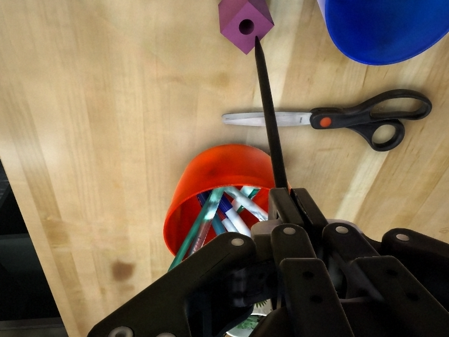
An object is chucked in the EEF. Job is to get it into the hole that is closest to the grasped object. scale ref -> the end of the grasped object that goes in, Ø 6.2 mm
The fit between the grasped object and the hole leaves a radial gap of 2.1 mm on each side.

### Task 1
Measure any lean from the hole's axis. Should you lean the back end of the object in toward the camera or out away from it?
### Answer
toward
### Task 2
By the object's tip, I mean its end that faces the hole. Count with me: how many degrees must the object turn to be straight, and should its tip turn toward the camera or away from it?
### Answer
11.1 degrees, away from the camera.
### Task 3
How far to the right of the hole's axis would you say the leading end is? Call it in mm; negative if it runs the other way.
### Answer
5
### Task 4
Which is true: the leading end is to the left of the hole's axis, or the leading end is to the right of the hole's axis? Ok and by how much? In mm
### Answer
5 mm right
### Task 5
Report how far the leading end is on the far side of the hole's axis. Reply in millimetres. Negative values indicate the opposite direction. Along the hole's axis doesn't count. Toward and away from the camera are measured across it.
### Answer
8
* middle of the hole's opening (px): [246, 27]
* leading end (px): [256, 36]
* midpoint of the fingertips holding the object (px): [285, 206]
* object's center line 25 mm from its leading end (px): [260, 59]
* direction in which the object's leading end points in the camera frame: [-0.05, -0.80, 0.60]
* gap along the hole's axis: 1 mm
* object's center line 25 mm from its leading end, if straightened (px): [260, 52]
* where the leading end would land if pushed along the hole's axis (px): [256, 36]
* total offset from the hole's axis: 9 mm
